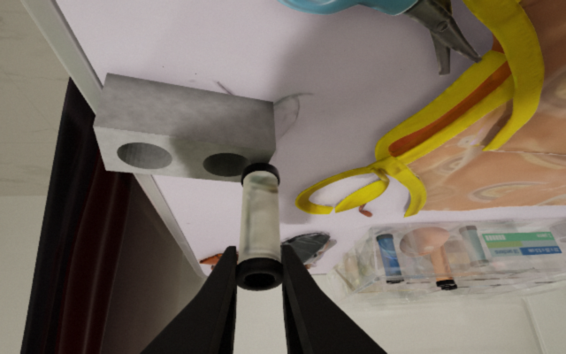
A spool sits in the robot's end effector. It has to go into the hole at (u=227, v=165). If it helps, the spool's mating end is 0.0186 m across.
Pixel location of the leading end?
(260, 175)

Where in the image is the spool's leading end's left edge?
(241, 175)

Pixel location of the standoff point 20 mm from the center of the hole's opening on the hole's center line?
(226, 204)

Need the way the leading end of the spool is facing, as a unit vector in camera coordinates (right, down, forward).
[-0.07, -0.73, 0.68]

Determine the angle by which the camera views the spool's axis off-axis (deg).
46°

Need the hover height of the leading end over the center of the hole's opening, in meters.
0.004 m

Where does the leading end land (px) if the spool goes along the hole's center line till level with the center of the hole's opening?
(260, 168)

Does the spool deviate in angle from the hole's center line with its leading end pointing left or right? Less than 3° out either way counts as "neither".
neither

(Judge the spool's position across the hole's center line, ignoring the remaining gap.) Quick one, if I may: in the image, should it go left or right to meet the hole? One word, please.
left

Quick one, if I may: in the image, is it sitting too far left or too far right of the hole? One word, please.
right

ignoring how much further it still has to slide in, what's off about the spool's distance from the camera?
it's too far

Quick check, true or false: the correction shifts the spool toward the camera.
True

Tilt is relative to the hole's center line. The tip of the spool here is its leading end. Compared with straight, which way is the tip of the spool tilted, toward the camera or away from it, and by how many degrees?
Away from the camera, 15°

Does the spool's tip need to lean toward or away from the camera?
It needs to lean toward the camera.
